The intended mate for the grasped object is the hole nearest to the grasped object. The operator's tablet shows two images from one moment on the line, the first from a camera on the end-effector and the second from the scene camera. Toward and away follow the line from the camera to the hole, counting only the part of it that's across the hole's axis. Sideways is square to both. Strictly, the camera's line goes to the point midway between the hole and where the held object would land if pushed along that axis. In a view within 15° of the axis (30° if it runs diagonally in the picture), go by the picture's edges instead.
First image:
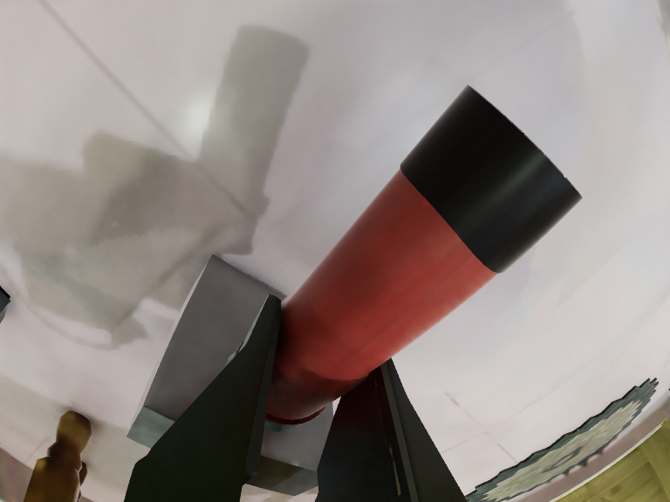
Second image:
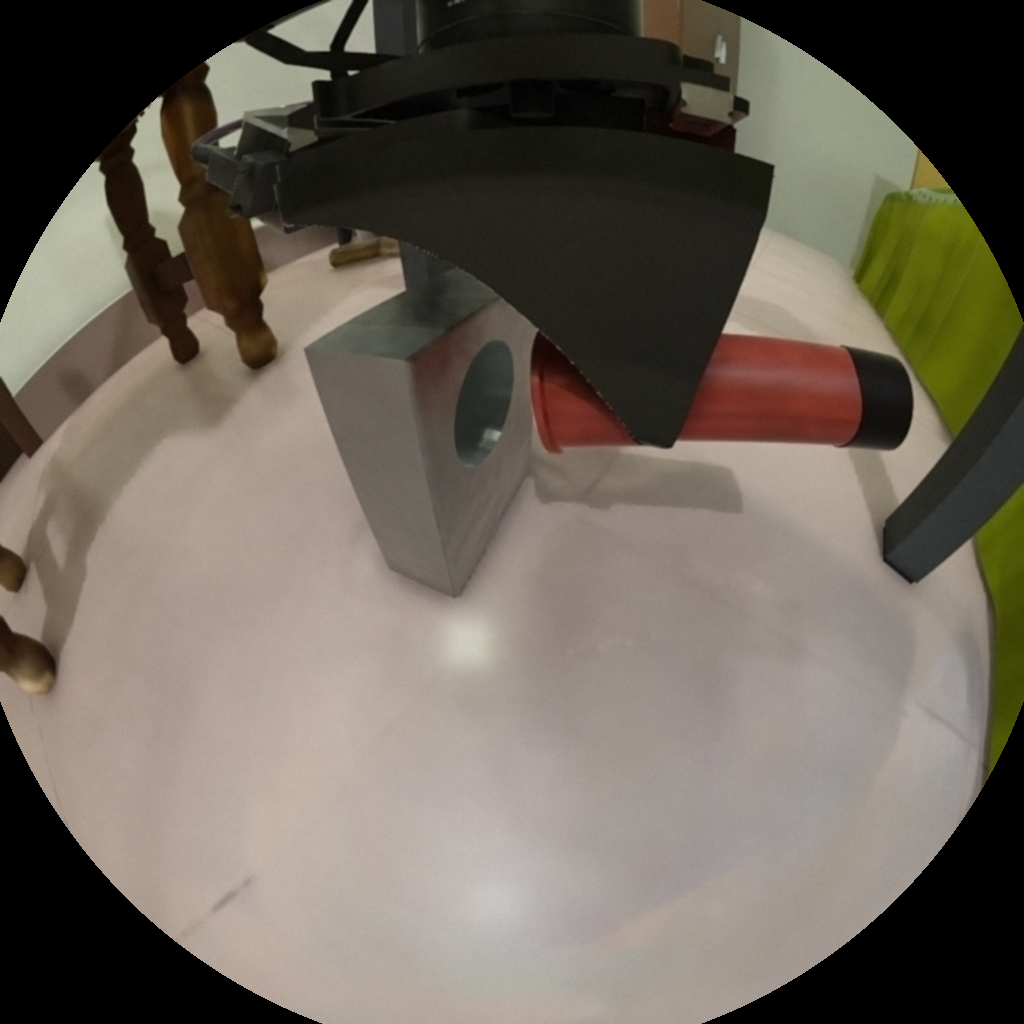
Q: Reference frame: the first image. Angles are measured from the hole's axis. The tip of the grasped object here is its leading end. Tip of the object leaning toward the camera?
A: No
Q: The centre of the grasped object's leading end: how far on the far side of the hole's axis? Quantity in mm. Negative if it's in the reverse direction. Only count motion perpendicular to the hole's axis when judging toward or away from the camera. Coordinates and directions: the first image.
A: -10
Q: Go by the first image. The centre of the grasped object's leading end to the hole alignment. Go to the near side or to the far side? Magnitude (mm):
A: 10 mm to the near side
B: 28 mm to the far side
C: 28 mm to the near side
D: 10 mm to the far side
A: D
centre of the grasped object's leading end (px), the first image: (282, 376)
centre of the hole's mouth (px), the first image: (268, 387)
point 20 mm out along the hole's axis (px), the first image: (290, 367)
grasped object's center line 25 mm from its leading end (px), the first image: (307, 354)
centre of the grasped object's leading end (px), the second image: (549, 389)
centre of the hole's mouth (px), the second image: (487, 403)
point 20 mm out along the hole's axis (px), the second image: (537, 416)
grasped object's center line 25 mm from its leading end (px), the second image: (620, 386)
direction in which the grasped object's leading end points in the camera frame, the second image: [-0.93, -0.03, 0.36]
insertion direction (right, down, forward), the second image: [-0.92, -0.31, 0.25]
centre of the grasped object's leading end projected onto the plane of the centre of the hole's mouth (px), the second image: (492, 377)
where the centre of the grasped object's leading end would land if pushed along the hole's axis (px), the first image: (258, 398)
